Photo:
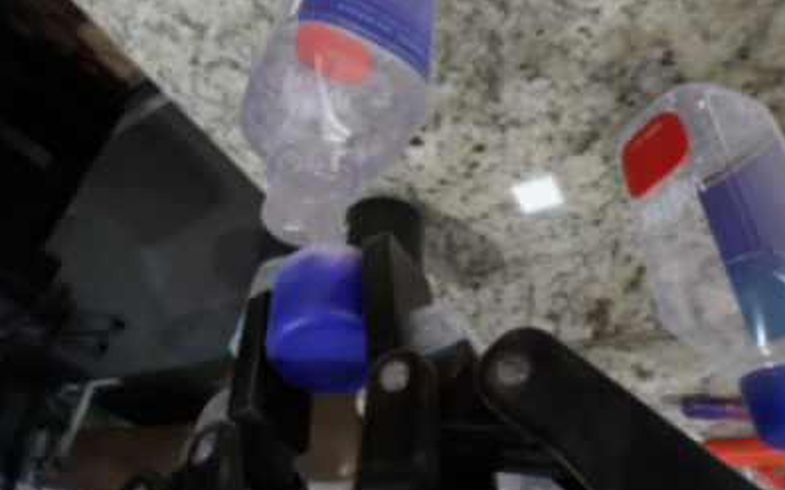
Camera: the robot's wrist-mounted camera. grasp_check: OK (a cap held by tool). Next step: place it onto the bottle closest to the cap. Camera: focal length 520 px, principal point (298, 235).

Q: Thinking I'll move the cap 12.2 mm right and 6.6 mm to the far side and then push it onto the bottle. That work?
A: Not yet. That move goes the wrong way. Swing the cap's tail end 6 deg left and 14 deg to the far side, pivoting on its leading end. Shift the cap 12.2 mm left and 6.6 mm to the far side. Then slide it straight on.
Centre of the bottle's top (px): (301, 221)
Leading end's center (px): (331, 288)
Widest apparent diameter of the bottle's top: 84 px
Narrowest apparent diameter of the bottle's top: 53 px
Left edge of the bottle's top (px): (260, 212)
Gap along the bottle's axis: 24.9 mm
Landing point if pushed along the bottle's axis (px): (345, 216)
